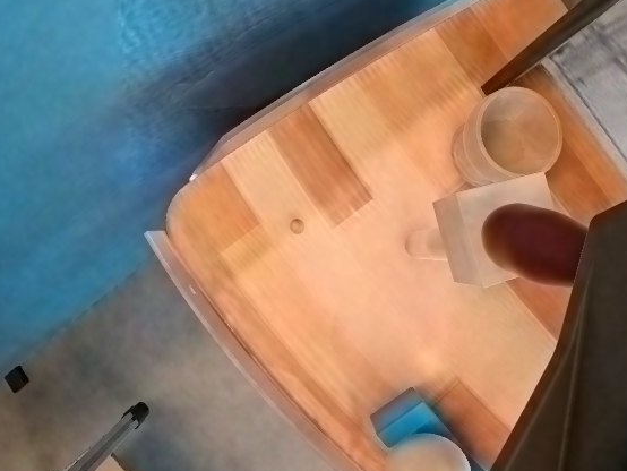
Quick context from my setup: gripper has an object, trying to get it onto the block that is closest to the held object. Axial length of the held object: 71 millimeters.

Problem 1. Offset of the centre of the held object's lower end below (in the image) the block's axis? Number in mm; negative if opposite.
+1.5
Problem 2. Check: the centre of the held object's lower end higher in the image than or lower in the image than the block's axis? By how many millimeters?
1.5 mm lower
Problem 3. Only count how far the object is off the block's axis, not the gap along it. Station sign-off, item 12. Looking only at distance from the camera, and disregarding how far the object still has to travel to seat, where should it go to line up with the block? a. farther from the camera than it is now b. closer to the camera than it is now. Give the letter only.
a
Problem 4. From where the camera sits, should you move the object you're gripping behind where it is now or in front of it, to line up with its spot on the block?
Behind
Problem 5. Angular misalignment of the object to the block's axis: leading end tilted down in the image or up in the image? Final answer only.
Up
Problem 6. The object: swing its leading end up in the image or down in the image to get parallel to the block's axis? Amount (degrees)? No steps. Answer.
11.6 deg down
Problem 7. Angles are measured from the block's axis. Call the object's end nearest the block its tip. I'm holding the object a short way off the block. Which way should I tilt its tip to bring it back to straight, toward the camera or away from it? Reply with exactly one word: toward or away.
away
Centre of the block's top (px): (514, 227)
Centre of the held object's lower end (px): (506, 233)
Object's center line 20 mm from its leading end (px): (542, 246)
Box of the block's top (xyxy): [455, 169, 570, 288]
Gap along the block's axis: 3.7 mm
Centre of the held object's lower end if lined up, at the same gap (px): (520, 226)
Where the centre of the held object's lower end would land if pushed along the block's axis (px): (501, 234)
